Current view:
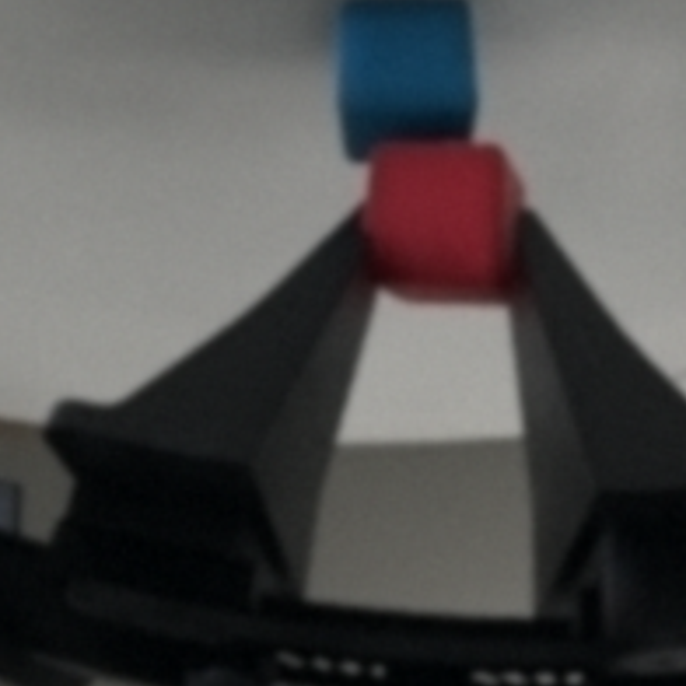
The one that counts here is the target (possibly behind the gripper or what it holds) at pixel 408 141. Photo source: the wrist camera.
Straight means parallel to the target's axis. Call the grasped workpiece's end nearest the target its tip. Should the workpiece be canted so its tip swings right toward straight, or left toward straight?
Left

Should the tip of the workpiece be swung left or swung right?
It should be swung left.

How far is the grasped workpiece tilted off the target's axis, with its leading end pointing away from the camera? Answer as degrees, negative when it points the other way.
-5

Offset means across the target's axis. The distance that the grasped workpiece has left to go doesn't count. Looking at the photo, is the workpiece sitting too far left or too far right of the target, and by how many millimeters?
Too far right, 8.3 mm

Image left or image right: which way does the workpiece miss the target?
Image right

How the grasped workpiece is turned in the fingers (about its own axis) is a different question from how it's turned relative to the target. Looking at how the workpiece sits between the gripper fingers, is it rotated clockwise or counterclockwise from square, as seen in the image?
Counterclockwise

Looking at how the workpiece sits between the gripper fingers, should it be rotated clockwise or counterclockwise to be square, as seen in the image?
Clockwise

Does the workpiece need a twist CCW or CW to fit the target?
It needs an 18° twist CW.

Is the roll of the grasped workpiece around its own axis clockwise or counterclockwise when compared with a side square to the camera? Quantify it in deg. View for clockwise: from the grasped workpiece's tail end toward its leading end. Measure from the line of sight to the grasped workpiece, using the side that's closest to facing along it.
counterclockwise, 16°

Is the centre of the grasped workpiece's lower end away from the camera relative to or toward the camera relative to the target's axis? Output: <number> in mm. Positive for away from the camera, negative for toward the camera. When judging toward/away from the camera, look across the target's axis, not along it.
0.3
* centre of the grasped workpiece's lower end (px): [452, 162]
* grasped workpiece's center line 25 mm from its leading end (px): [442, 290]
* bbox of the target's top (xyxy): [338, 110, 478, 167]
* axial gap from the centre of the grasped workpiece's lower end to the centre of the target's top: 4.8 mm
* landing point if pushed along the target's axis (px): [451, 140]
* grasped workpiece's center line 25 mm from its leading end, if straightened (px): [460, 288]
